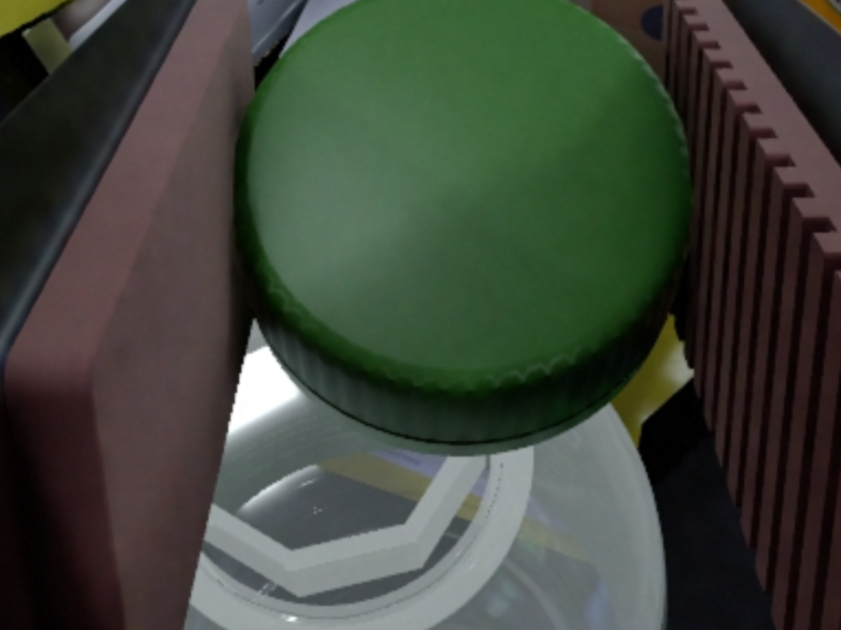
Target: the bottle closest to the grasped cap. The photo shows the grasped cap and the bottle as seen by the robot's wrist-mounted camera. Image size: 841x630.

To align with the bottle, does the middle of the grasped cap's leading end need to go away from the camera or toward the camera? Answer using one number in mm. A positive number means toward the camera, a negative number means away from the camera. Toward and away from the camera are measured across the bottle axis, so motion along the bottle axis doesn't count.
7

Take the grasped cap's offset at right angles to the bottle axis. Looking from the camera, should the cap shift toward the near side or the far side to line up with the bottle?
Near side

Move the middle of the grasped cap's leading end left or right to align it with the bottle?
left
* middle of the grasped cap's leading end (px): (460, 251)
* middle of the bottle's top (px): (318, 407)
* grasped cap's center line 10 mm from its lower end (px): (462, 182)
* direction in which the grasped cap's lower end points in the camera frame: [-0.01, 0.31, 0.95]
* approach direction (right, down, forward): [0.00, 0.31, 0.95]
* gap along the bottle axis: 8 mm
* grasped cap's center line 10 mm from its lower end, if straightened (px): (460, 181)
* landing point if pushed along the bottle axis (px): (461, 298)
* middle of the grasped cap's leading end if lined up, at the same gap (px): (307, 367)
